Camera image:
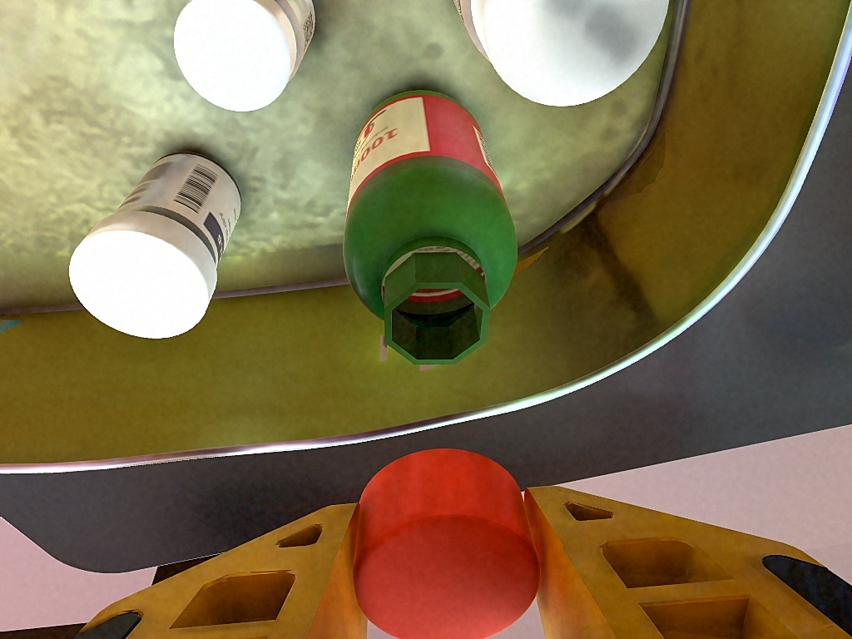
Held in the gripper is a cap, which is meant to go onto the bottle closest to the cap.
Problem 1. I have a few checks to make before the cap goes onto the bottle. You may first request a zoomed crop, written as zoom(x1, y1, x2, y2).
zoom(160, 119, 680, 639)
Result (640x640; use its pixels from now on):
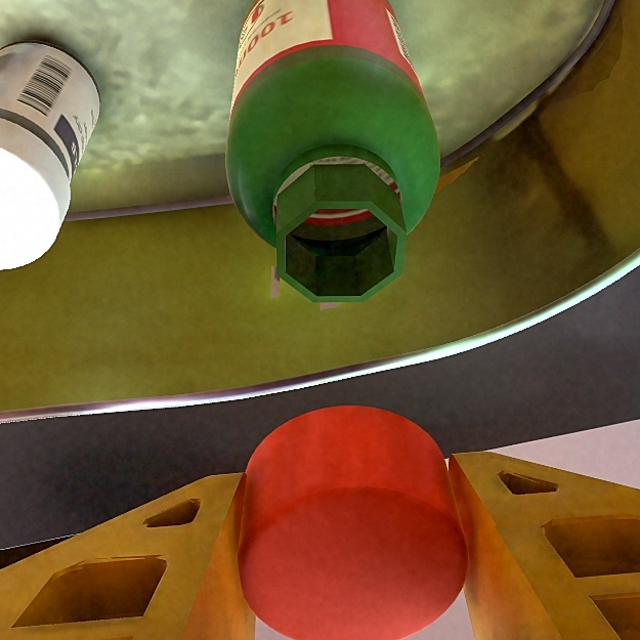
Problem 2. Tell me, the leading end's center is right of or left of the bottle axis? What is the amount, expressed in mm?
Left, 2.1 mm
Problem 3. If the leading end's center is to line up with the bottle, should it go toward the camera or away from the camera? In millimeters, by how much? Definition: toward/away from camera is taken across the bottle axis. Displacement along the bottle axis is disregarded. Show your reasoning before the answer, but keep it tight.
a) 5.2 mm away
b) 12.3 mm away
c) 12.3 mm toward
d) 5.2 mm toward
Leading end at [346, 484], bottle at [340, 255]
Gap along the axis ≈ 33.8 mm
Pushed straight on, it lands at [332, 312]
Its miss has a component of 56.1 px away from the camera
Scale that way ≈ 4.55 px/mm
Offset = 56.1 / 4.55 = 12.3 mm
=> c
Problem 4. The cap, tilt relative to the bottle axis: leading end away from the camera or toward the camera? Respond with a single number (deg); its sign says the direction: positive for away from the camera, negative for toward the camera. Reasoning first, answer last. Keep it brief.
If it were straight, the cap would be seen about 56° from end-on
It's seen about 45° from end-on
Its back end leans 56 - 45 = 11° toward the camera, so its leading end points away from the camera
=> 11
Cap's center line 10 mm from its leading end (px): [350, 545]
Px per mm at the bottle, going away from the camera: 4.9
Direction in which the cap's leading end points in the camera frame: [-0.04, -0.44, 0.90]
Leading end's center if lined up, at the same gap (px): [357, 424]
